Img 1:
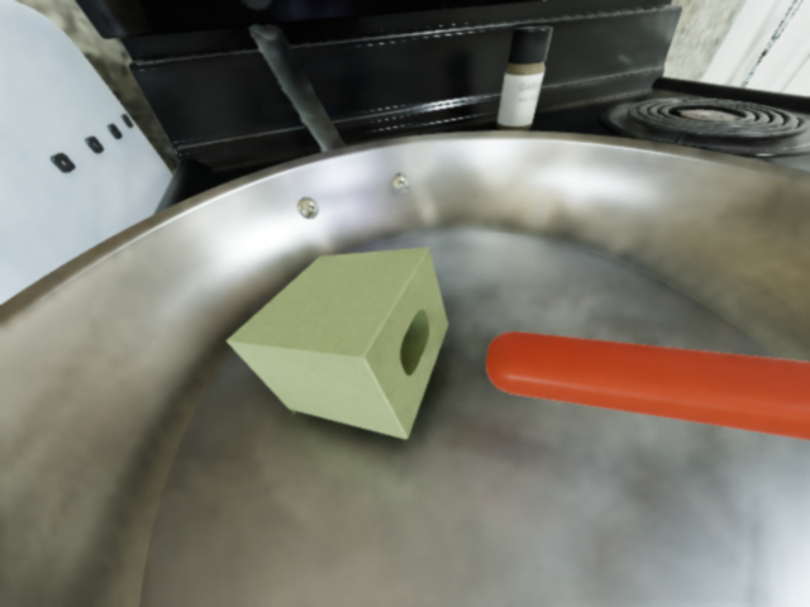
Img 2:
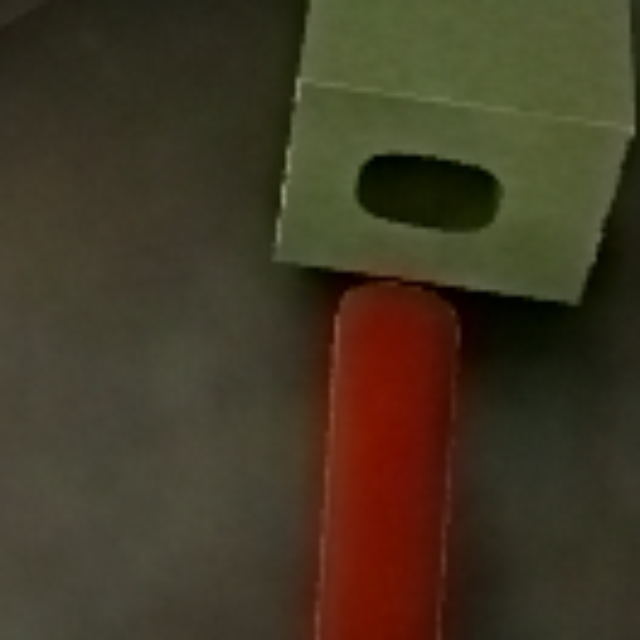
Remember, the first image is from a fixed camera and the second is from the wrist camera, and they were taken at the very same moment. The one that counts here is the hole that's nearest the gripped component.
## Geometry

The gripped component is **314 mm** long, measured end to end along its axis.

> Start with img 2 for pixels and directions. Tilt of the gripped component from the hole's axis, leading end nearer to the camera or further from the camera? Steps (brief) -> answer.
Leading end at (399, 293)
50 mm back along its center line: (378, 609)
If it were straight, that would be at (375, 590)
The difference has a component of 19.3 px further from the camera
At about 5.09 px/mm, that's 19.3 / 5.09 = 3.8 mm
Its rear end leans asin(3.8 / 50) = 4° that way, so its leading end points nearer to the camera
Final answer: nearer

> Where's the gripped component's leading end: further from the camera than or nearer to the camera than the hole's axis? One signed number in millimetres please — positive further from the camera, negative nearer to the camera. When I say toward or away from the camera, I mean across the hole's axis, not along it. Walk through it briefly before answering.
Img 2: leading end at (399, 293), hole at (428, 193)
Img 1: leading end at (487, 357), hole at (416, 340)
Let g be the gap along the axis, d the offset away from img 2's camera, and s the offset to the right in img 2
s ≈ -3.1 mm
In img 2 it looks 13.7 mm out along the axis: 0.65 g + 0.76 d + 0.01 s = 13.7
In img 1 it looks 18.2 mm out along the axis: 0.91 g + 0.33 d + 0.24 s = 18.2
Solving: g = 20.7 mm, d = 0.4 mm
Final answer: 0.4

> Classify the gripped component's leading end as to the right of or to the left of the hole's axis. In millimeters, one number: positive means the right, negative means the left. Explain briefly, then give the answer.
Leading end at (399, 293), hole at (428, 193)
Gap along the axis ≈ 20.6 mm
Pushed straight in, it lands at (407, 194)
Its miss has a component of 21.5 px to the left
Scale that way ≈ 7.01 px/mm
Offset = 21.5 / 7.01 = 3.1 mm
Final answer: -3.1

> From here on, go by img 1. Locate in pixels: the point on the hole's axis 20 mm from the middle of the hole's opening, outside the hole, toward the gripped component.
(486, 346)

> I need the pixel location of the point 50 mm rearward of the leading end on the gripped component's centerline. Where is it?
(774, 395)

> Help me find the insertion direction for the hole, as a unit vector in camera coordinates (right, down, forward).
[-0.89, -0.01, 0.45]

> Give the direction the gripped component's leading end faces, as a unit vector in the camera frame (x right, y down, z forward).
[-0.92, -0.06, 0.39]

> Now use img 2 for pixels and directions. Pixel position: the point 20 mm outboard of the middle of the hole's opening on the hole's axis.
(422, 290)

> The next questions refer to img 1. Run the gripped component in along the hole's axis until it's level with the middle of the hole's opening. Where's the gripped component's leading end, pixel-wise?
(413, 350)
